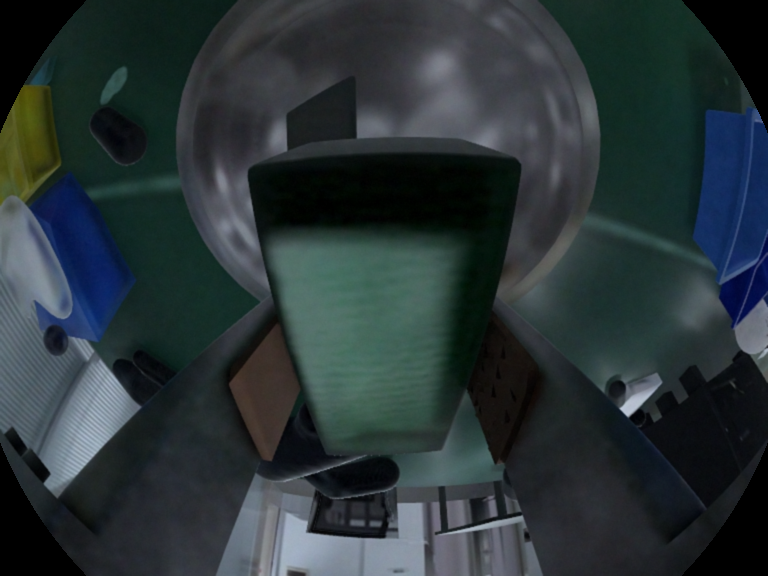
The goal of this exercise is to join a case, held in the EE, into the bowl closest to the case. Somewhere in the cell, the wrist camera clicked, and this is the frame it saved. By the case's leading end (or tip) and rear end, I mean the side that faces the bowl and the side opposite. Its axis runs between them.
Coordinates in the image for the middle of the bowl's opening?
(387, 175)

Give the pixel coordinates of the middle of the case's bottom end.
(384, 286)

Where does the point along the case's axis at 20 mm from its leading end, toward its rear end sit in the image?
(384, 323)

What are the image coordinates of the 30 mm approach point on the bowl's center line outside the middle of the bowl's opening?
(387, 200)

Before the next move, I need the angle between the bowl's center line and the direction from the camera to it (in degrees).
15

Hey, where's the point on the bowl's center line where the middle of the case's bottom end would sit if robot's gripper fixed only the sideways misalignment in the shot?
(387, 198)

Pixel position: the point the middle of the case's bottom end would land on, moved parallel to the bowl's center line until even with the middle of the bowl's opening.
(385, 247)

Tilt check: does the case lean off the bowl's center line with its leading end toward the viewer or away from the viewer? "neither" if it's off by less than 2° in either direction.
Away

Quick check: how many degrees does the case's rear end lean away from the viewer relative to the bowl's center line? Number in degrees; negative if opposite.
-4

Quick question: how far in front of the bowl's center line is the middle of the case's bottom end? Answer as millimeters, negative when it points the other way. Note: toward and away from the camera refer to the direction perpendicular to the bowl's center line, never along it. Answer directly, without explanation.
-32.7

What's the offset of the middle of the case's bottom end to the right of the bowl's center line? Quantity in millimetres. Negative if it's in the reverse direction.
-0.5

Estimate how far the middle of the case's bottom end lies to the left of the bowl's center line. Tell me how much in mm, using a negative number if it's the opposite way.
0.5

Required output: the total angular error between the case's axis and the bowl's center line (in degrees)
4
